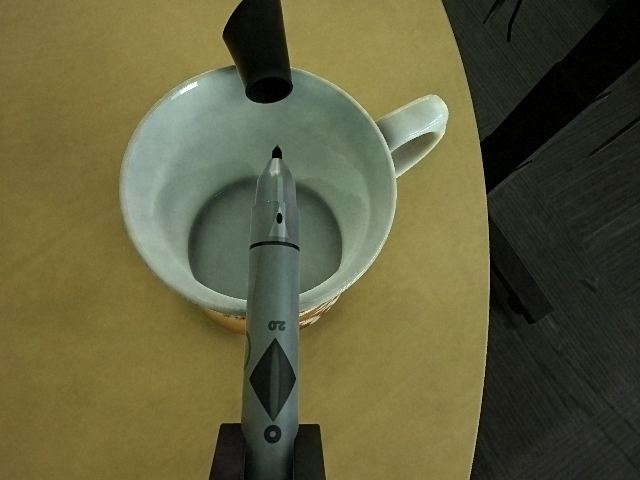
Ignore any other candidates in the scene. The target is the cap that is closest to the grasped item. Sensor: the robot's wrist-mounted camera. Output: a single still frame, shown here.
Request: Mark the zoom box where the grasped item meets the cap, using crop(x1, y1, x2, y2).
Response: crop(160, 30, 350, 220)
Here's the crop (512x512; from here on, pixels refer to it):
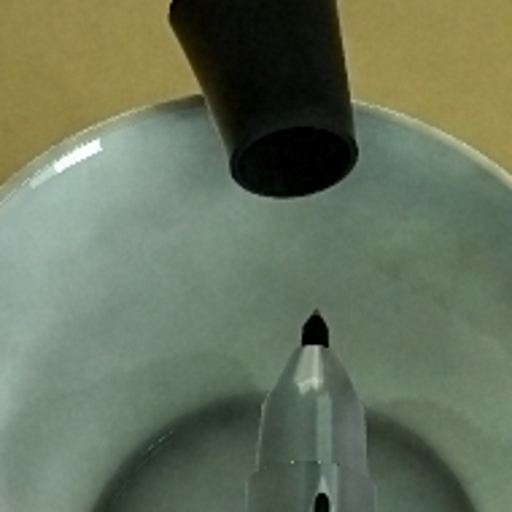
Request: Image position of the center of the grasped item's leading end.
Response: (316, 307)
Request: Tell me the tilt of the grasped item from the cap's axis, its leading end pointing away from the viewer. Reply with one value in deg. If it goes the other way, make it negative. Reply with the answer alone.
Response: 4.4
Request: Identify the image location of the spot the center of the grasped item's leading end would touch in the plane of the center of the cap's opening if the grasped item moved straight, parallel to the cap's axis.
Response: (294, 174)
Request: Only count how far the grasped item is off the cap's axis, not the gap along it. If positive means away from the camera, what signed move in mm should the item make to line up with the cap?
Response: -2.7 mm
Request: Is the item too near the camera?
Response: No
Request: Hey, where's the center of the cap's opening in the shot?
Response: (294, 162)
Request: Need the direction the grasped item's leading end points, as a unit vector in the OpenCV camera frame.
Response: [-0.01, -0.94, 0.33]
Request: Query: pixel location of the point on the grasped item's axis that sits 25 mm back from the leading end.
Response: (311, 496)
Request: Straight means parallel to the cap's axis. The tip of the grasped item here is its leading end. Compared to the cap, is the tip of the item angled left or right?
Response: Right.
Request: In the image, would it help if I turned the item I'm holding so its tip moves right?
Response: No
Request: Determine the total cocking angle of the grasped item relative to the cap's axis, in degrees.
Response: 10.5°
